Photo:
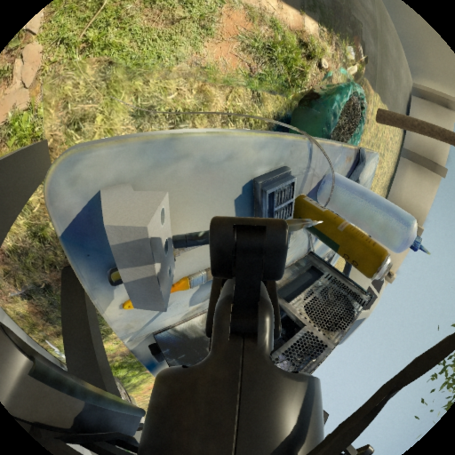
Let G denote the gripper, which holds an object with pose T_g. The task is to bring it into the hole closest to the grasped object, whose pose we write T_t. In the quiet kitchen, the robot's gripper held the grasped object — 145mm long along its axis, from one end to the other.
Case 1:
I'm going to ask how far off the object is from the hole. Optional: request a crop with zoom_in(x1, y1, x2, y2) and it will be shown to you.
zoom_in(130, 190, 230, 290)
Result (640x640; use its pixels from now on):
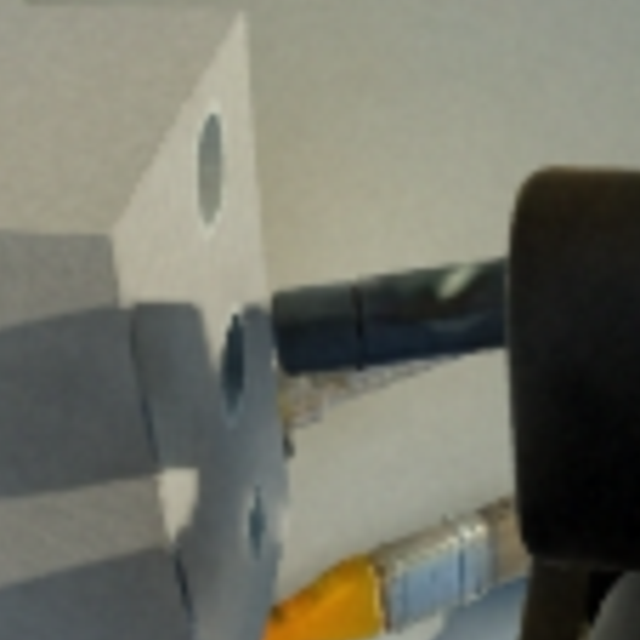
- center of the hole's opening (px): (233, 365)
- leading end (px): (274, 334)
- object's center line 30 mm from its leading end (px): (498, 303)
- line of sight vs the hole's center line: 77 deg
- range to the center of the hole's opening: 16.7 cm
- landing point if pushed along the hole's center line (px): (238, 333)

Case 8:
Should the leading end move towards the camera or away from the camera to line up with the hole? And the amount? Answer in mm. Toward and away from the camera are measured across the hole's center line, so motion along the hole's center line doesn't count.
Hard to tell from this view: probably between 12 mm towards and 2 mm away. A closer look or another angle would help.

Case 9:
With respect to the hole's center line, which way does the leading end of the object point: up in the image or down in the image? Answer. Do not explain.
down

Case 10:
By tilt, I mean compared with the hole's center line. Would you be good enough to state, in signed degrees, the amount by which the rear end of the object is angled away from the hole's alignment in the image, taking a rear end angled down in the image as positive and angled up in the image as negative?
-10°

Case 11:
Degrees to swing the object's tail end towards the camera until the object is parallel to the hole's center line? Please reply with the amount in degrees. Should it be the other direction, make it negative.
5
